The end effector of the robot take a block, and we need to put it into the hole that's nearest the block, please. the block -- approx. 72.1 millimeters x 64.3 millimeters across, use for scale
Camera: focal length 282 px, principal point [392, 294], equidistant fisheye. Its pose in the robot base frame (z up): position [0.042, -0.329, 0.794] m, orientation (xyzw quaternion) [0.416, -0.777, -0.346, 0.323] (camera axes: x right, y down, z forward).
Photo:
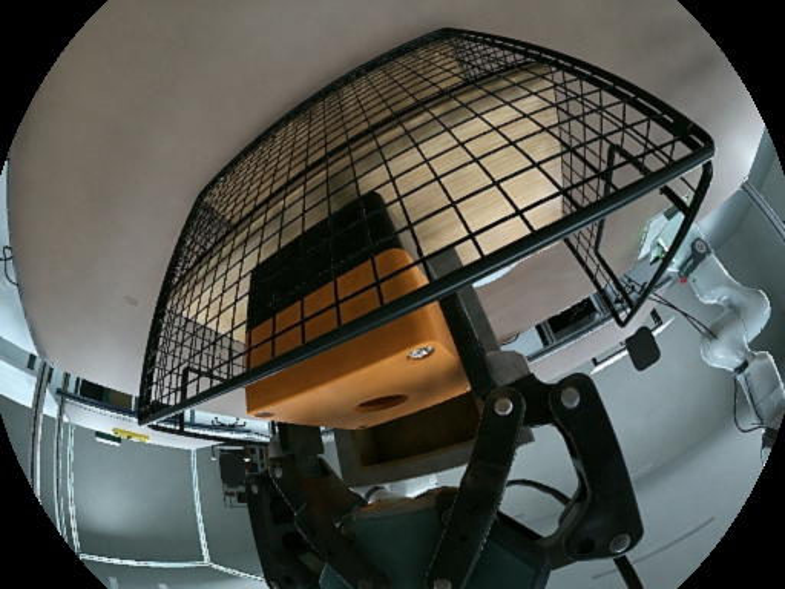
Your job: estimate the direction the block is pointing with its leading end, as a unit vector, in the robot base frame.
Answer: [-1.00, 0.00, 0.00]

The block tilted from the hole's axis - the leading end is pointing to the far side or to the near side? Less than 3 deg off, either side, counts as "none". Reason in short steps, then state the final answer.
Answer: If it were straight, the block would be seen about 29° from end-on
It's seen about 29° from end-on
Its tail end leans 29 - 29 = 0°
Answer: none

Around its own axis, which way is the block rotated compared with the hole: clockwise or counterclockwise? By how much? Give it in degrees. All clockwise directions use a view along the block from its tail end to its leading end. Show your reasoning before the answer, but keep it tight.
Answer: Across its leading end, its midline runs from [350, 376] to [459, 328]
Matched to the hole, that would run from [350, 375] to [460, 330]
So it's rolled about 2° counterclockwise
Answer: 2 deg counterclockwise

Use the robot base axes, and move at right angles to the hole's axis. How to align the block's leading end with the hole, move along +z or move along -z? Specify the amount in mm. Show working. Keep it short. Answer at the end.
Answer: Move toward the bottom of the picture ≈ 21.8 mm, along [0.00, 0.64, 0.77]
Move to the far side ≈ -3.8 mm, along [0.00, 0.77, -0.64]
z: 21.8 × 0.77 + -3.8 × -0.64 = 19.2 mm
Answer: 19.2 mm +z

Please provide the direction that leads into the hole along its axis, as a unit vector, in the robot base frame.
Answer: [-1.00, 0.00, 0.00]

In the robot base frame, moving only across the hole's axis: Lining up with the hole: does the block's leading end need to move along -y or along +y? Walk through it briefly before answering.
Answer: Move toward the bottom of the picture ≈ 21.8 mm, along [0.00, 0.64, 0.77]
Move to the far side ≈ -3.8 mm, along [0.00, 0.77, -0.64]
y: 21.8 × 0.64 + -3.8 × 0.77 = 11.0 mm
Answer: +y

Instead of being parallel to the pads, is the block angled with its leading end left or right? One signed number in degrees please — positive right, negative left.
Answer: 0

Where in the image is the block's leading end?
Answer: [401, 355]

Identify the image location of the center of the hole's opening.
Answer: [405, 398]

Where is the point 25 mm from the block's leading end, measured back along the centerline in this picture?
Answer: [379, 342]

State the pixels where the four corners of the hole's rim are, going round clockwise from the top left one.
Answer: [343, 366], [447, 322], [486, 434], [362, 467]

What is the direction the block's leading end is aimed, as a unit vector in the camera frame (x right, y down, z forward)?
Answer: [0.45, 0.42, 0.79]

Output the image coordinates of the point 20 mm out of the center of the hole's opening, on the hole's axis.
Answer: [389, 394]

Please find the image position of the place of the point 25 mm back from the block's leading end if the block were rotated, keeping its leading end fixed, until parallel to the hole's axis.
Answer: [379, 342]

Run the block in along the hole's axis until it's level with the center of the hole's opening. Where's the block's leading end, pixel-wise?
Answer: [414, 362]
